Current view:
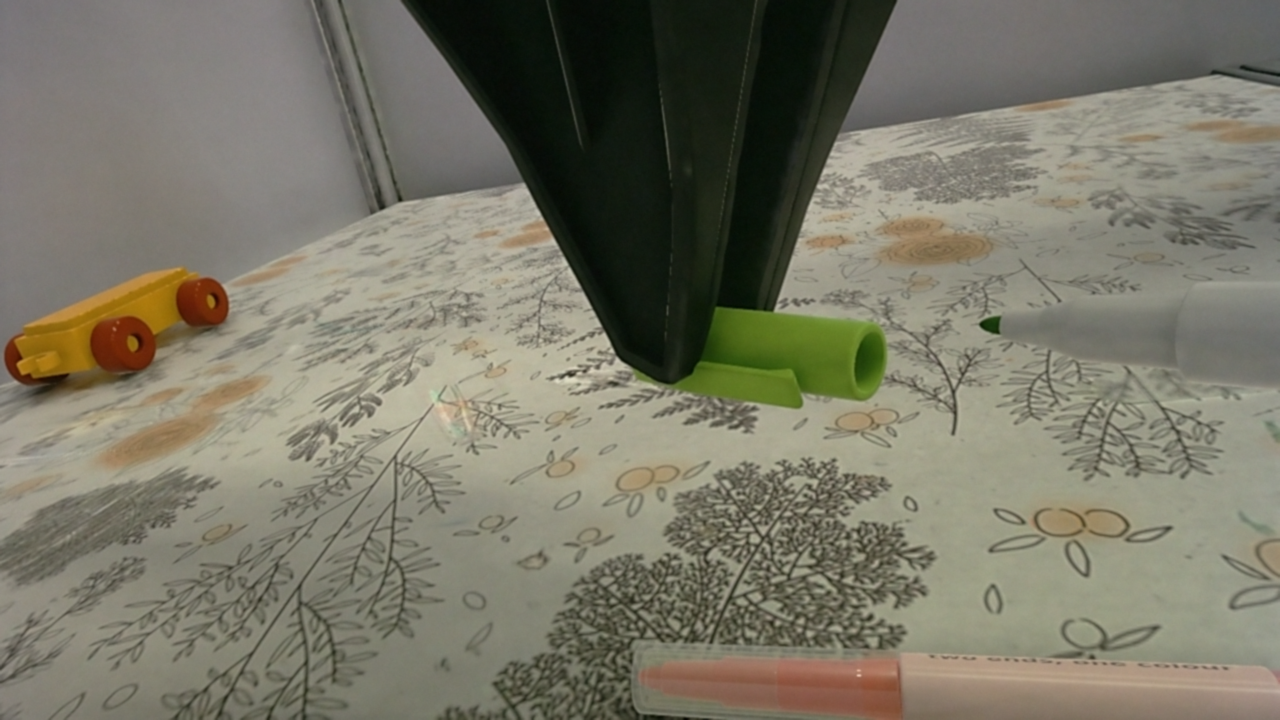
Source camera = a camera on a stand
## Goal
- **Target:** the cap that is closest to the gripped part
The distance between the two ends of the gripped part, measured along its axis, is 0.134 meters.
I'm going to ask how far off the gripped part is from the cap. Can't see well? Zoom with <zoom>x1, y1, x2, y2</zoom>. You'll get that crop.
<zoom>810, 0, 1270, 460</zoom>
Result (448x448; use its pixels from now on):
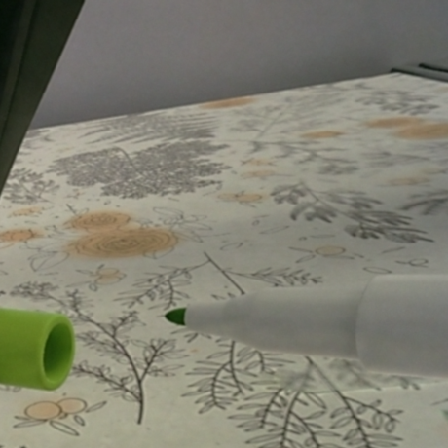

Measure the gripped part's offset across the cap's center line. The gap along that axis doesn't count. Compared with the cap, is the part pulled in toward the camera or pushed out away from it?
Pulled in

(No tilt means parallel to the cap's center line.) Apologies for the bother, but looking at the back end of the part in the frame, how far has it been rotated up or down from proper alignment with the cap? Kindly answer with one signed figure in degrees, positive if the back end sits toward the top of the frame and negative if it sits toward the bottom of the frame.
+2°

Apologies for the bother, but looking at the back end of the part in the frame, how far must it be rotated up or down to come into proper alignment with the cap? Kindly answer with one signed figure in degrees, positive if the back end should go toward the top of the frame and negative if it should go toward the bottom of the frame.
-2°

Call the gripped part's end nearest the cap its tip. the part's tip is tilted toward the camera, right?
no

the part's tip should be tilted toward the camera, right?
yes

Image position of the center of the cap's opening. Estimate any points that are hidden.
(57, 352)

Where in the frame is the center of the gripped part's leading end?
(165, 315)

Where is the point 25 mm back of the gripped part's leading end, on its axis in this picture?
(391, 324)

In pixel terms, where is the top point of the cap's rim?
(61, 323)

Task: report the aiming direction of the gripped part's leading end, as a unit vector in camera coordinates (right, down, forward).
[-0.59, -0.07, 0.80]

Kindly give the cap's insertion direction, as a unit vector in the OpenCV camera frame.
[-0.74, -0.12, 0.66]

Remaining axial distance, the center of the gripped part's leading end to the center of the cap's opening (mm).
14.4 mm

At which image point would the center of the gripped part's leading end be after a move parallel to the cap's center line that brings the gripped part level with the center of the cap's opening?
(60, 307)

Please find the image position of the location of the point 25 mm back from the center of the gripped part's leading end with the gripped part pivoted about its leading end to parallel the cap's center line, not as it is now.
(403, 336)

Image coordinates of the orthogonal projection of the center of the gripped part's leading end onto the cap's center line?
(160, 365)
